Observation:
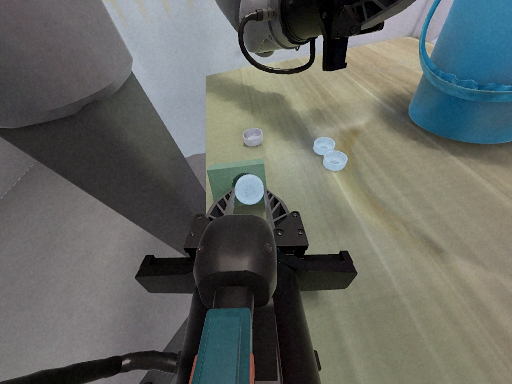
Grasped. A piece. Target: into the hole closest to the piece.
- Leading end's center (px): x=249, y=188
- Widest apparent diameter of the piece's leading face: 28 px
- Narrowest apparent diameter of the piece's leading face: 27 px
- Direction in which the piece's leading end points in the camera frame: [0.00, -0.31, 0.95]
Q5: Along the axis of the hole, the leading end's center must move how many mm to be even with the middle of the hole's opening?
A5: Unclear at this size: roughly 1 to 22 mm. A closer look would help.
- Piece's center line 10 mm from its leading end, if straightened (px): x=249, y=191
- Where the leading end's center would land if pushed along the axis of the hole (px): x=249, y=186
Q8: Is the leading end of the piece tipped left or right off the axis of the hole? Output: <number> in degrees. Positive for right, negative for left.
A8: 1.3
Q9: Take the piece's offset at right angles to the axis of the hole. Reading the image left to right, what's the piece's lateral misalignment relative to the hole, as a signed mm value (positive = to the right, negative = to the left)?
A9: +4.9 mm
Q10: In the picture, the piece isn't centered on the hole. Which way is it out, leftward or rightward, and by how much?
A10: Rightward, 4.9 mm
